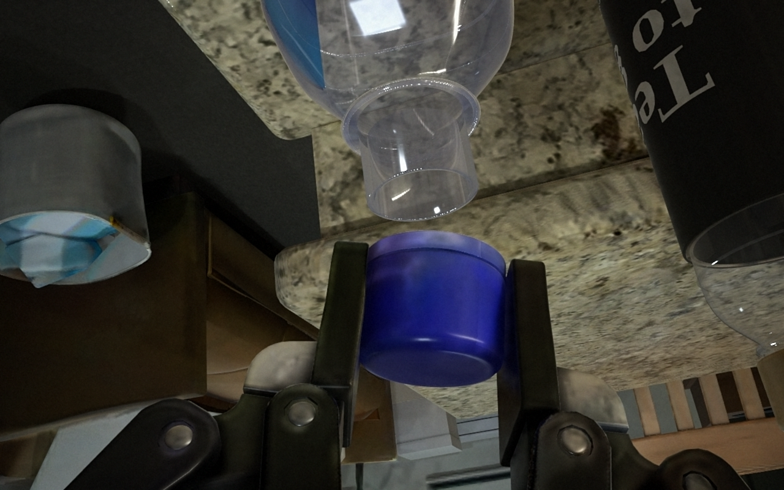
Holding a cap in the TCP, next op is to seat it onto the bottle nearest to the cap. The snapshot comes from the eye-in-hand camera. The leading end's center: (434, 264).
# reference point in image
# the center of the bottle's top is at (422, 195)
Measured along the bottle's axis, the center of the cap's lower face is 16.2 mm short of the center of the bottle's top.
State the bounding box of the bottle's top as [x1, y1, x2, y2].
[367, 165, 478, 221]
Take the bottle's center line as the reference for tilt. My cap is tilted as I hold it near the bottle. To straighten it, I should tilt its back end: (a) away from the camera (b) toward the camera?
a
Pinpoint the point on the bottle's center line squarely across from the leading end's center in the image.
(433, 261)
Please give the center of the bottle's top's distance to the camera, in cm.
15.0 cm
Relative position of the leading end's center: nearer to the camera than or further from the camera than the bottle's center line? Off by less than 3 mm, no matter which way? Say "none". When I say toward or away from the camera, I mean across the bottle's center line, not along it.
none
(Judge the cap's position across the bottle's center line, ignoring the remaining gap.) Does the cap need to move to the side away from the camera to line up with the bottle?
No
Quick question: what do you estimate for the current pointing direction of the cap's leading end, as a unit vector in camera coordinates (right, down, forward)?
[0.08, -0.88, 0.47]
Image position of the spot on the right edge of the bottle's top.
(478, 186)
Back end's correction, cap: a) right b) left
a
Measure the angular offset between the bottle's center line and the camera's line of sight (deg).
62°
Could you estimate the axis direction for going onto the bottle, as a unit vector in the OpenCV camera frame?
[-0.13, -0.90, 0.41]
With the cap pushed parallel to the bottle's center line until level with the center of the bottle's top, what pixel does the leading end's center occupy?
(423, 199)
